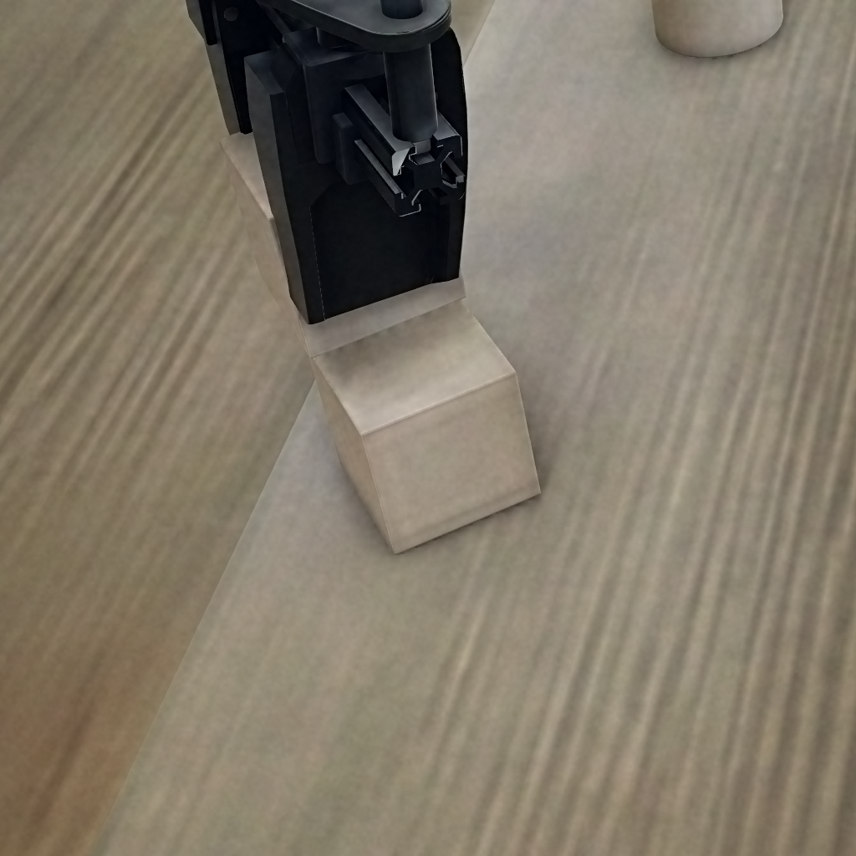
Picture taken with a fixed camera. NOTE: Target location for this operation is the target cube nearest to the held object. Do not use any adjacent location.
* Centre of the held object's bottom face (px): (361, 286)
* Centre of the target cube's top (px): (408, 357)
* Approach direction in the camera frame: [0.19, 0.75, 0.64]
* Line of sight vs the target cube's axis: 53 degrees
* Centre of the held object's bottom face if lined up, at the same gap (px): (395, 306)
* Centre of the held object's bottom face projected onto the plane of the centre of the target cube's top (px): (374, 336)
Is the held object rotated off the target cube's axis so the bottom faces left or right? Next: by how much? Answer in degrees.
0 degrees
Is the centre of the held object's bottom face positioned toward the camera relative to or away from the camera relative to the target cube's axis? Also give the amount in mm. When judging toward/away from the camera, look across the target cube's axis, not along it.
Away, 8 mm
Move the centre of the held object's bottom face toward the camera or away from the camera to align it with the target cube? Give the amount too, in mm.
Toward, 8 mm
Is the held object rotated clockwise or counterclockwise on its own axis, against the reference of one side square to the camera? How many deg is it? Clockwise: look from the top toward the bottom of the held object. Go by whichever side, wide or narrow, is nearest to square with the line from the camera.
Counterclockwise, 11 degrees
